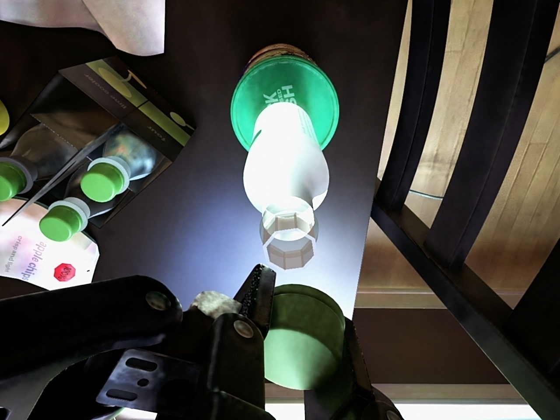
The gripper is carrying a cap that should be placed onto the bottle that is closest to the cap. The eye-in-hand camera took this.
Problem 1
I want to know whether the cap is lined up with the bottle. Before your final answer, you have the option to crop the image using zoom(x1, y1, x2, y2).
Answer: zoom(200, 120, 450, 370)
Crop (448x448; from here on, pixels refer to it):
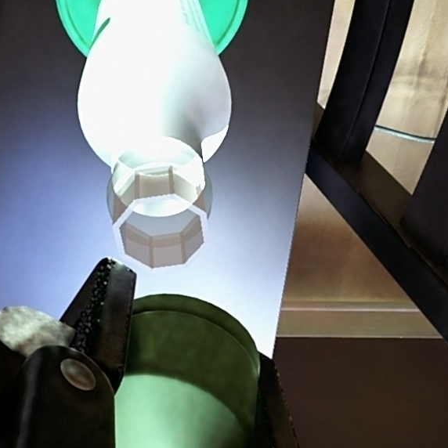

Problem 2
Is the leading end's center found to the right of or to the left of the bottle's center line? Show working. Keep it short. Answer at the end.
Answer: Leading end at [180, 352], bottle at [161, 235]
Gap along the axis ≈ 33.4 mm
Pushed straight on, it lands at [171, 236]
Its miss has a component of 9.6 px to the right
Scale that way ≈ 4.5 px/mm
Offset = 9.6 / 4.5 = 2.1 mm
So: right

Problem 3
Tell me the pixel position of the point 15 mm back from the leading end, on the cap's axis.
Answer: [163, 425]
